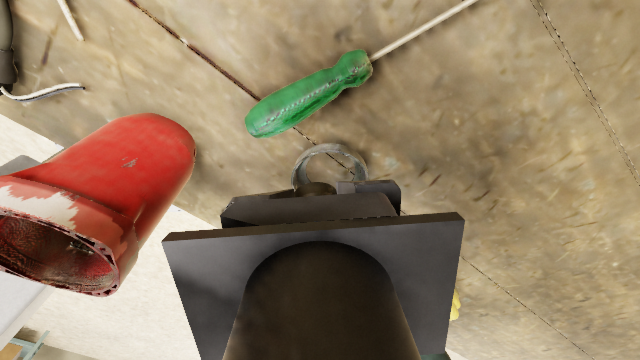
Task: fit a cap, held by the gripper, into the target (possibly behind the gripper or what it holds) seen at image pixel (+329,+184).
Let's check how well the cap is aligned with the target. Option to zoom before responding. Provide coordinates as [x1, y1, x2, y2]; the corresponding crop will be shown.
[260, 140, 420, 300]
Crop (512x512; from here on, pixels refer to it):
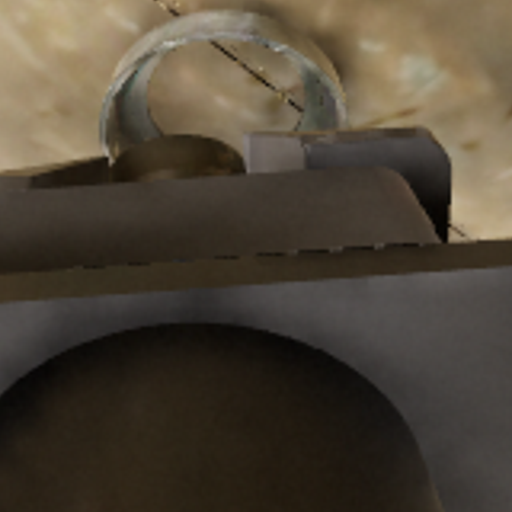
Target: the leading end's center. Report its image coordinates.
(177, 171)
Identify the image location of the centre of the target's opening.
(223, 141)
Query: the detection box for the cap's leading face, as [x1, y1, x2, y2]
[108, 132, 246, 206]
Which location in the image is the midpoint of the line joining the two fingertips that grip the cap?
(177, 172)
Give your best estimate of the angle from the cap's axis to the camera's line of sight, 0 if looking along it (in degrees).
58
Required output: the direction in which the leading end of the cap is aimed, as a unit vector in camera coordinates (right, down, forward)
[-0.06, -0.82, 0.57]
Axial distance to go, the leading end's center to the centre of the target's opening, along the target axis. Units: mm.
17.6 mm
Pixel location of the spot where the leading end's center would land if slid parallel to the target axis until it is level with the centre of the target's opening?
(182, 124)
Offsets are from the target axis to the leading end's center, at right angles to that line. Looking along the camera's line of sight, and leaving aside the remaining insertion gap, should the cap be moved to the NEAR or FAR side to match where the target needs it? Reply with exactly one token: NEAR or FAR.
FAR
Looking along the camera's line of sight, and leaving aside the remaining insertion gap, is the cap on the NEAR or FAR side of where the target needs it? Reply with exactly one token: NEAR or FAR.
NEAR
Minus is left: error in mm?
-10.5 mm
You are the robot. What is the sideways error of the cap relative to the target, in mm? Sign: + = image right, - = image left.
-10.5 mm
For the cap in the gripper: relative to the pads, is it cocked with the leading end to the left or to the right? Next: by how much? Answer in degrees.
Can't tell exactly from this view: probably between 54° left and 36° right. I'd look again from closer, or from another side.
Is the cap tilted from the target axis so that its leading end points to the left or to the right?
Left
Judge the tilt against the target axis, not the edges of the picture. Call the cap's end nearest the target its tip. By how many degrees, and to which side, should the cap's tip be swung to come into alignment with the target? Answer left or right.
7 degrees, right
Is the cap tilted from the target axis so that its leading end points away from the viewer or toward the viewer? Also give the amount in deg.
17° toward
